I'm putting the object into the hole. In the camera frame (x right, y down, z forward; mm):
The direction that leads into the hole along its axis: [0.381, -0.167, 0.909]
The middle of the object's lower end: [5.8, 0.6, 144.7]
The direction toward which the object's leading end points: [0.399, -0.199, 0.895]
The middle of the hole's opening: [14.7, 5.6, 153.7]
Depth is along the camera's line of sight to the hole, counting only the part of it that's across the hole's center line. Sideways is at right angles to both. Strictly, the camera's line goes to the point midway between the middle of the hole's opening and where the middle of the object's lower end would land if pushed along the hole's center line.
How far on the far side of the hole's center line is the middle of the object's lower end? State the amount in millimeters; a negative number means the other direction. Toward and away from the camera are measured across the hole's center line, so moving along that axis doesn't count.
0.9

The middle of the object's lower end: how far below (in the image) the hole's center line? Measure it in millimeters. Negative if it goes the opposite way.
-8.4

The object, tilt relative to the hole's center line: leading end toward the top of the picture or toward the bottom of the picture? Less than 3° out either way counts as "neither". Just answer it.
neither

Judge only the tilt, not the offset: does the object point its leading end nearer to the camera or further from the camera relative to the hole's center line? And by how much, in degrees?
nearer, 2°
